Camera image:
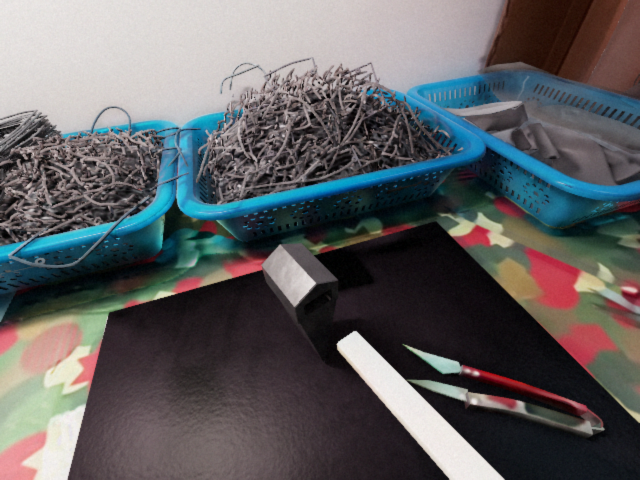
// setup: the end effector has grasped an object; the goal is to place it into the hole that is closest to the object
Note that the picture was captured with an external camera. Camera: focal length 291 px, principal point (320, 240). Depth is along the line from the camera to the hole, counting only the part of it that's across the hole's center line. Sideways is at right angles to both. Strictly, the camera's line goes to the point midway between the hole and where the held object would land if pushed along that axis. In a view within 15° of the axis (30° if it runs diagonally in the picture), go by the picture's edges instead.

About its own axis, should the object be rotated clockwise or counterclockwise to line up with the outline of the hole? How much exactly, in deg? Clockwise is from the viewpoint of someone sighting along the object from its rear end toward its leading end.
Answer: counterclockwise, 2°
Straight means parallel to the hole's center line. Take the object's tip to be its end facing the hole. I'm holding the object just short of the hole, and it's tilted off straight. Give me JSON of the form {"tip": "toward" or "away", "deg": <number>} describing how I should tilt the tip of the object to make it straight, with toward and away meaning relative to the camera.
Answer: {"tip": "toward", "deg": 9}
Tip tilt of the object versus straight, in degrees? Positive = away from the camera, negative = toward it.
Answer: +9°
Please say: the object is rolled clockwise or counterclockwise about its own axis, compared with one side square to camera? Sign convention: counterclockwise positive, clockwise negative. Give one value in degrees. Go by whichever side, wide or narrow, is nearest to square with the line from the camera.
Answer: -22
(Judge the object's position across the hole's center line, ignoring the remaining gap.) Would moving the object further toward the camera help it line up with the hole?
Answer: Yes
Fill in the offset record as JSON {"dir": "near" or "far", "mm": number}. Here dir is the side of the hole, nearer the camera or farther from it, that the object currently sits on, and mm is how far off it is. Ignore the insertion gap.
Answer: {"dir": "far", "mm": 4.6}
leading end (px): (345, 338)
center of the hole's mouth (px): (318, 302)
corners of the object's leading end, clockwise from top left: (335, 342), (355, 328), (356, 335), (336, 349)
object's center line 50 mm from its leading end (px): (438, 438)
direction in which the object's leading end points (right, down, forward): [-0.56, -0.43, 0.71]
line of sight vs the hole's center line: 62°
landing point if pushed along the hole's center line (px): (318, 307)
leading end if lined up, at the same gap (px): (346, 333)
